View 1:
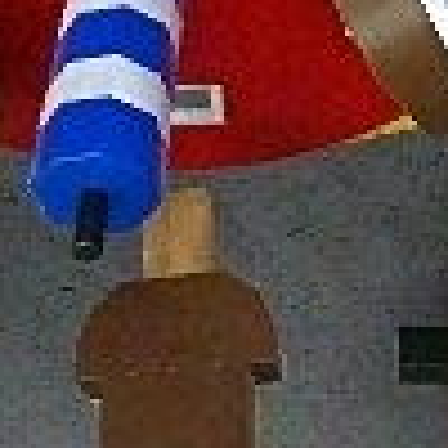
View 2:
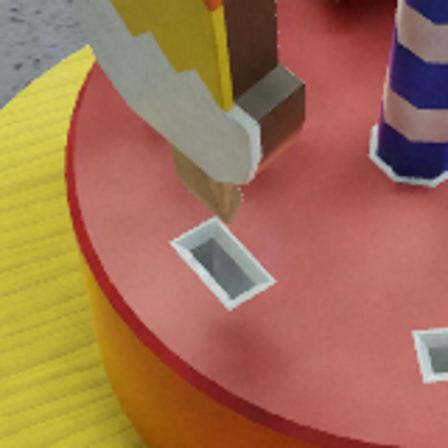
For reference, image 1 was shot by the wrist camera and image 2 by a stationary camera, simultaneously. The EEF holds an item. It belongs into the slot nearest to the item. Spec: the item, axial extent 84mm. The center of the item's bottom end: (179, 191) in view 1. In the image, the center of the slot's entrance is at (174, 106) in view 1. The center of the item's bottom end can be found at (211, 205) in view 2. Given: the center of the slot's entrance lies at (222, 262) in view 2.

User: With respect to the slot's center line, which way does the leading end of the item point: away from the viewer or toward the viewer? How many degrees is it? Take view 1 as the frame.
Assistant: toward, 7°
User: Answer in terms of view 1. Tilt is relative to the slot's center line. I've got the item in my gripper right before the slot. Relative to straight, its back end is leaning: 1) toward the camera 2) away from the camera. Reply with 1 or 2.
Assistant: 2
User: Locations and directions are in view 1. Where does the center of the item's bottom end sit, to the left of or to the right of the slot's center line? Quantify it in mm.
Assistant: right, 1.7 mm
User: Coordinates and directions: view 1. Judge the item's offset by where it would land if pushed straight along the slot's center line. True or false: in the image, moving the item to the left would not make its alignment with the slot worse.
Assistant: True
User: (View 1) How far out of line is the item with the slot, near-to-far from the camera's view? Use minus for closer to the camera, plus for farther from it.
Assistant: +2.2 mm
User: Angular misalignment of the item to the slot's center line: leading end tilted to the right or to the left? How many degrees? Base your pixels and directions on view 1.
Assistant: left, 4°
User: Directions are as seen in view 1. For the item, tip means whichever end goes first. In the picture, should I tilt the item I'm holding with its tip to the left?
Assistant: No
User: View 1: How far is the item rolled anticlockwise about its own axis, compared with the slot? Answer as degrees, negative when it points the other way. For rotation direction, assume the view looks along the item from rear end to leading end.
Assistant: 7
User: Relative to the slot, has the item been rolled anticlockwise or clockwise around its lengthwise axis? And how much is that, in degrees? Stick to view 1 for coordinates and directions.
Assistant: anticlockwise, 7°
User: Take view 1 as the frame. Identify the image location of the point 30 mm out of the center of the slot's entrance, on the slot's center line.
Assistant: (160, 264)
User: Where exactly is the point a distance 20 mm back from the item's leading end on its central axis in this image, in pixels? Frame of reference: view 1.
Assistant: (179, 315)
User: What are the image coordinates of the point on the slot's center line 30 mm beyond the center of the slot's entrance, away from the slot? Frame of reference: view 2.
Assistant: (220, 100)
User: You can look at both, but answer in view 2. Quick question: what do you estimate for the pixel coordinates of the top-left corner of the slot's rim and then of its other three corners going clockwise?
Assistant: (180, 244), (214, 224), (265, 280), (231, 301)
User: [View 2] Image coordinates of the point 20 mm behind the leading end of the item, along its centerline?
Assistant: (194, 99)
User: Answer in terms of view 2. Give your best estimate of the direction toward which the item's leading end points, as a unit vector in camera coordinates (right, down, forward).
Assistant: [0.00, 0.35, 0.94]
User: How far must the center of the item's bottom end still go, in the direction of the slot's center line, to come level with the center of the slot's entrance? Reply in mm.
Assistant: 15.0 mm
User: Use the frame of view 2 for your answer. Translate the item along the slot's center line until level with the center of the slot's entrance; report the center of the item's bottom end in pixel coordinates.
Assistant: (213, 277)
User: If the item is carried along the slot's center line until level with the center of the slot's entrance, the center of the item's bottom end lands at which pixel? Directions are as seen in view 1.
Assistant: (185, 117)
